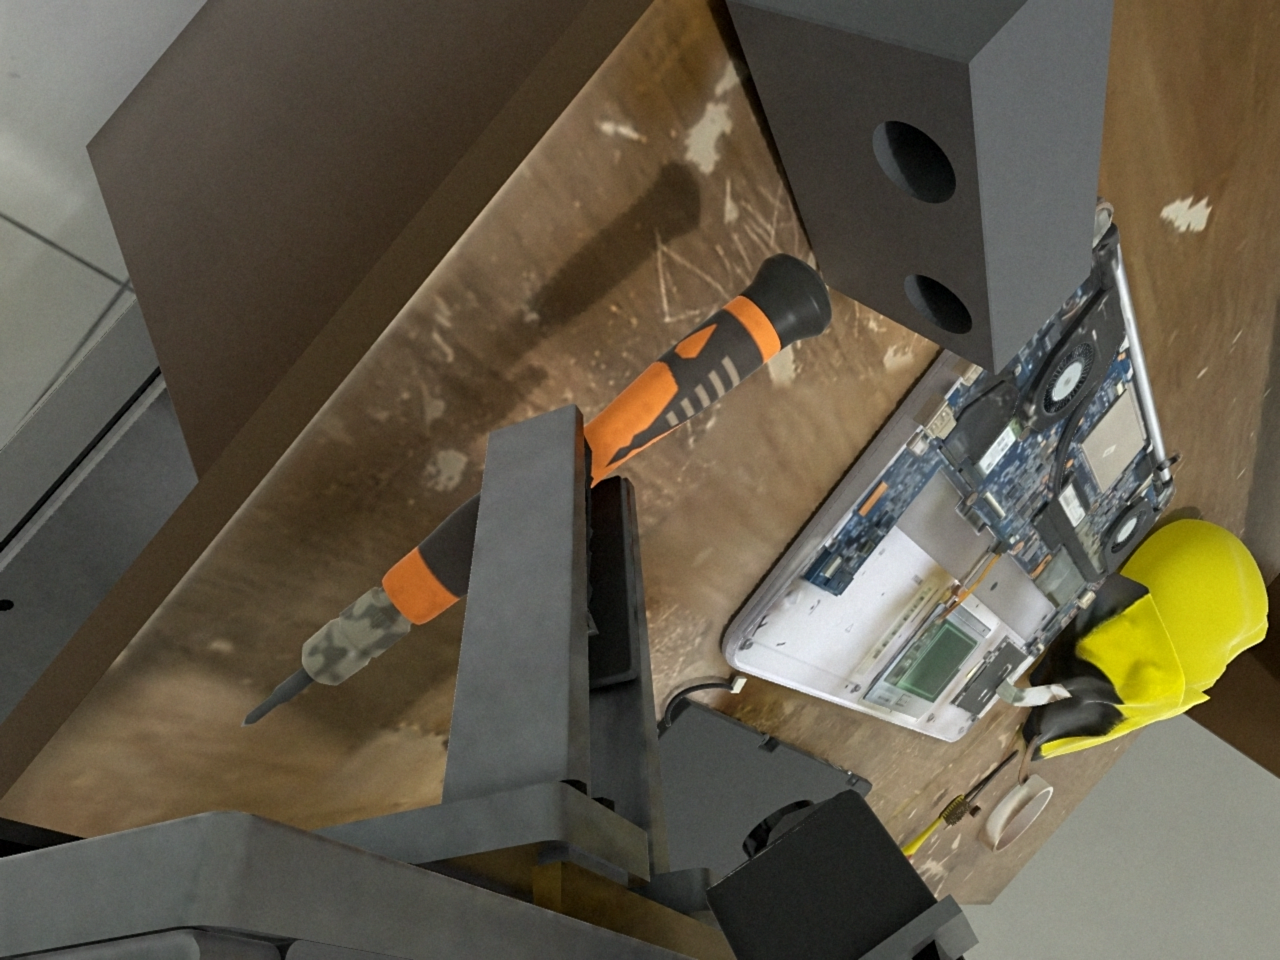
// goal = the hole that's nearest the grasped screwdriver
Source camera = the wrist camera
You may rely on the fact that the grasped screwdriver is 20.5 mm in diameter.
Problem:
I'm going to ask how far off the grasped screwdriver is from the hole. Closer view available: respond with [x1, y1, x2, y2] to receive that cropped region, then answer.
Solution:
[560, 0, 1090, 530]
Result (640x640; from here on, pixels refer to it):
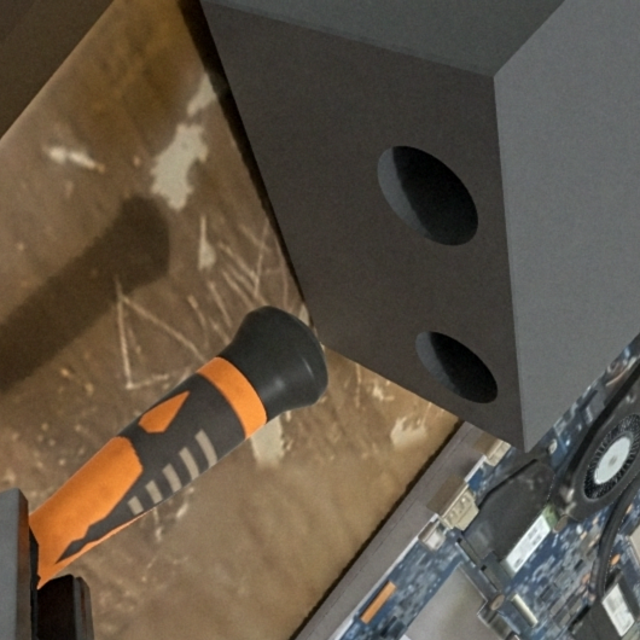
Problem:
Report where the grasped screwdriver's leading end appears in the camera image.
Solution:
[308, 337]
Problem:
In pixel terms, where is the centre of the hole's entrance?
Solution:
[426, 197]
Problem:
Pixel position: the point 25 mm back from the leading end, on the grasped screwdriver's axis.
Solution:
[201, 420]
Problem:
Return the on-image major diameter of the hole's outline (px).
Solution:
123
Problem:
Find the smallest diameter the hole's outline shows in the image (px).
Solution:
70
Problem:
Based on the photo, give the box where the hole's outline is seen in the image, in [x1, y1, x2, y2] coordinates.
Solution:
[377, 145, 478, 245]
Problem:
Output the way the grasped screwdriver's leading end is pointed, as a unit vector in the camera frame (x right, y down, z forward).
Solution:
[0.79, -0.62, 0.06]
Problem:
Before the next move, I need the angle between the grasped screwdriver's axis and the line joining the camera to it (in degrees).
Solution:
68
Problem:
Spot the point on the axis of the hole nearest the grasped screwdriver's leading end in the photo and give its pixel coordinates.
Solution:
[309, 320]
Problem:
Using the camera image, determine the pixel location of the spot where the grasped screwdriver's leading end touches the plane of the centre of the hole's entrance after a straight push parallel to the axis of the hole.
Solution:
[420, 218]
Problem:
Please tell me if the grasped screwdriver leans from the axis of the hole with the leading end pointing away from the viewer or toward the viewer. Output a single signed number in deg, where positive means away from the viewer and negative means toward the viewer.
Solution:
2
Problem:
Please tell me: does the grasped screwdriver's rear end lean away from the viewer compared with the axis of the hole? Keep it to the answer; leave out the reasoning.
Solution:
no
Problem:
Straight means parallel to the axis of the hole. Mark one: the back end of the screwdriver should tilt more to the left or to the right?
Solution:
right
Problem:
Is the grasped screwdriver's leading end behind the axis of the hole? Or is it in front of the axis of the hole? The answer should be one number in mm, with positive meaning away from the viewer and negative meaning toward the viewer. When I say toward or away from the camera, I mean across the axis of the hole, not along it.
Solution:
6.2
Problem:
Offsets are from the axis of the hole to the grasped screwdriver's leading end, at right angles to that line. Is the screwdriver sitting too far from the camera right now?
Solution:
Yes
